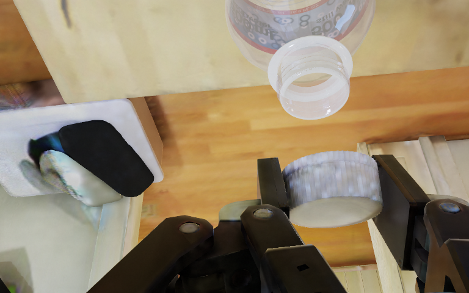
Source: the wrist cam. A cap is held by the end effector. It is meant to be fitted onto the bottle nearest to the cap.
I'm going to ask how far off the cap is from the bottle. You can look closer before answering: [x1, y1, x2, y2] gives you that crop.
[180, 30, 420, 270]
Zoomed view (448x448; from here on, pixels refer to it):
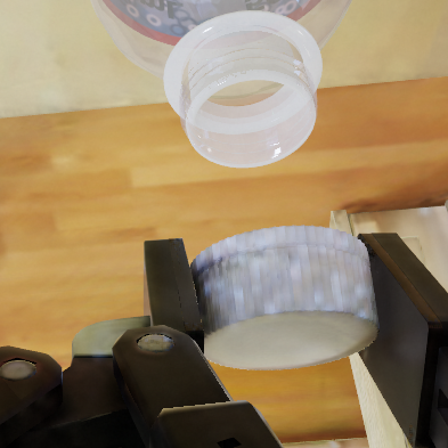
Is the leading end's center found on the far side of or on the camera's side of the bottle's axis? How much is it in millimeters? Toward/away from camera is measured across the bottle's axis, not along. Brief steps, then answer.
Leading end at (276,263), bottle at (250,123)
Gap along the axis ≈ 33.2 mm
Pushed straight on, it lands at (253,129)
Its miss has a component of 5.7 px away from the camera
Scale that way ≈ 3.68 px/mm
Offset = 5.7 / 3.68 = 1.5 mm
Answer: far side, 1.5 mm
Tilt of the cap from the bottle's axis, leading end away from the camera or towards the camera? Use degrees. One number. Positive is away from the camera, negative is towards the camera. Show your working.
Leading end at (276,263)
10 mm back along its center line: (284,317)
If it were straight, that would be at (285,310)
The difference has a component of 8.1 px away from the camera
At about 3.41 px/mm, that's 8.1 / 3.41 = 2.4 mm
Its back end leans asin(2.4 / 10) = 14° that way, so its leading end points towards the camera
Answer: -14
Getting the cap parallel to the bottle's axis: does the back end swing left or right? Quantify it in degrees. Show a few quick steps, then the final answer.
Leading end at (276,263)
10 mm back along its center line: (284,317)
If it were straight, that would be at (285,310)
The difference has a component of 2.0 px left
At about 6.11 px/mm, that's 2.0 / 6.11 = 0.3 mm
Its back end leans asin(0.3 / 10) = 2° that way, so its leading end points right
Answer: right, 2 deg
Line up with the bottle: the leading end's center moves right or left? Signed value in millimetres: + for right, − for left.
-0.4
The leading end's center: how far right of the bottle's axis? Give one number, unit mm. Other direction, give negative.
+0.4
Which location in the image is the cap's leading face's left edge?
(189,274)
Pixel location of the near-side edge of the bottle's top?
(242,75)
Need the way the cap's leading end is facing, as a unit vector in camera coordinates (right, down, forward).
[-0.04, -0.89, 0.46]
